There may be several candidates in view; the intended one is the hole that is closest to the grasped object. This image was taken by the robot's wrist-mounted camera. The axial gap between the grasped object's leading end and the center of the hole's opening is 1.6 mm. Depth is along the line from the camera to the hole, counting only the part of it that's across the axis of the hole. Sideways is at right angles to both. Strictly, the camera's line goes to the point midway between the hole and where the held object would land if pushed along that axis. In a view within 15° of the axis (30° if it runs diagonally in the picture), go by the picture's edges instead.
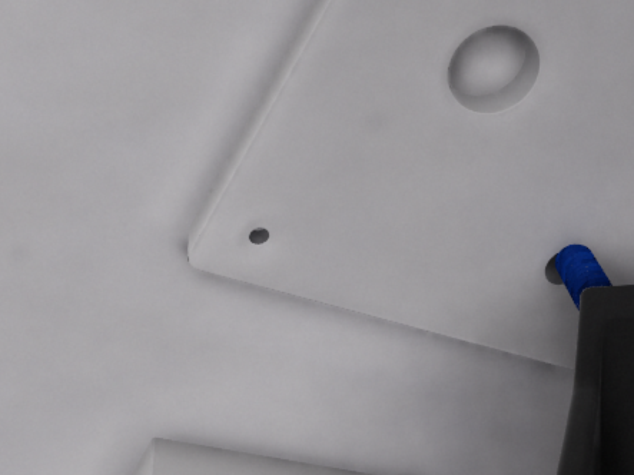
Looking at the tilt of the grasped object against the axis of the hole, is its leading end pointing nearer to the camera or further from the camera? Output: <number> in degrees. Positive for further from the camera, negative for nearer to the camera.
+7.8

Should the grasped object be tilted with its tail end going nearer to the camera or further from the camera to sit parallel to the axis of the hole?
further

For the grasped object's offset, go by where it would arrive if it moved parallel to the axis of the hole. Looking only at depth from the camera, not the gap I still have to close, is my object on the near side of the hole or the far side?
It's on the near side.

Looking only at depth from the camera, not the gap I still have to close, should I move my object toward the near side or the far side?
Toward the far side.
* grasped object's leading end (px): (573, 260)
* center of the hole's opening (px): (564, 267)
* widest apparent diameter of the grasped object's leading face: 39 px
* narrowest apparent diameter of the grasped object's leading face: 33 px
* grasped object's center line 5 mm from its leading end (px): (581, 274)
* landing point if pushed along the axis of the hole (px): (570, 255)
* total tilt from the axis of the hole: 7.9 deg
